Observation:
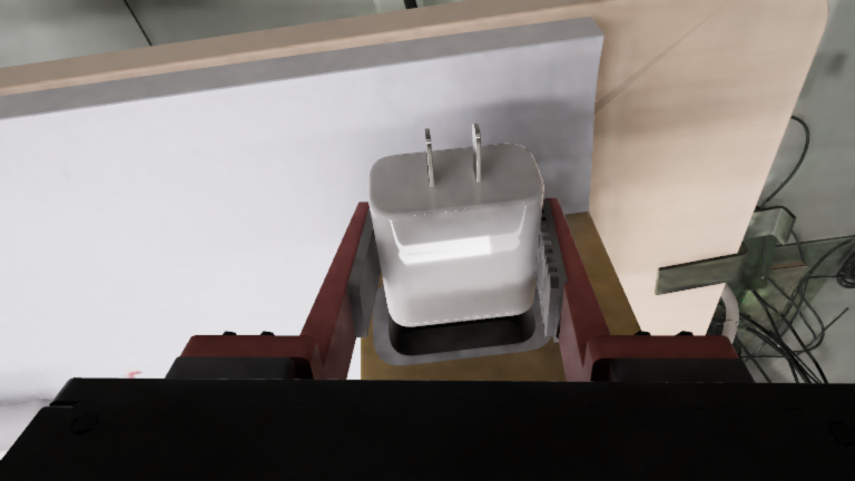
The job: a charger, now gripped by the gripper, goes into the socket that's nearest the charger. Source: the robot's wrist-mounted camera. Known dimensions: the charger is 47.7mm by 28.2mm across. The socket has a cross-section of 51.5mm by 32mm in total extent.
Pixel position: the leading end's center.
(458, 291)

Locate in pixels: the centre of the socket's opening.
(459, 312)

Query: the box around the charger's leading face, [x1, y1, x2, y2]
[388, 255, 537, 332]

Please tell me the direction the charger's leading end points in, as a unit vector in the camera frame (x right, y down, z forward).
[0.07, 0.72, 0.69]

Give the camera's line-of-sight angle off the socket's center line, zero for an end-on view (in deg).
39°

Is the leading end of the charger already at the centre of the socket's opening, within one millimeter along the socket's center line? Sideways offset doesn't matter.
no

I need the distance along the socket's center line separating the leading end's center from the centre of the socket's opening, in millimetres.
15.5 mm

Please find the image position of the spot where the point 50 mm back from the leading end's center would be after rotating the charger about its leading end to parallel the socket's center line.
(451, 172)

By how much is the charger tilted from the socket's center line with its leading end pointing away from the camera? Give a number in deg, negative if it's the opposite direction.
0

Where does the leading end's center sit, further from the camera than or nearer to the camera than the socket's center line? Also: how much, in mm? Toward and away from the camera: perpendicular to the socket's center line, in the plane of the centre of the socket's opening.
nearer, 3.5 mm

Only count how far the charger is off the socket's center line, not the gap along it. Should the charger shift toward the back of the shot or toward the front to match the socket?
Toward the back

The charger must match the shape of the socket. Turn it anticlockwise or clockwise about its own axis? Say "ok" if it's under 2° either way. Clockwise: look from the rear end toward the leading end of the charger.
ok

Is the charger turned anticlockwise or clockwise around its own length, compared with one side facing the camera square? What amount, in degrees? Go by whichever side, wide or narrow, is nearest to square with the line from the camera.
anticlockwise, 5°

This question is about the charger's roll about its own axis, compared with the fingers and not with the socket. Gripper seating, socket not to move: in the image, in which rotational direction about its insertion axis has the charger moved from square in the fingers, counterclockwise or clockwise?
Counterclockwise

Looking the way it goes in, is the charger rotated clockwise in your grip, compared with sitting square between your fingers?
No

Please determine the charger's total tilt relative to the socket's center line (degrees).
1°
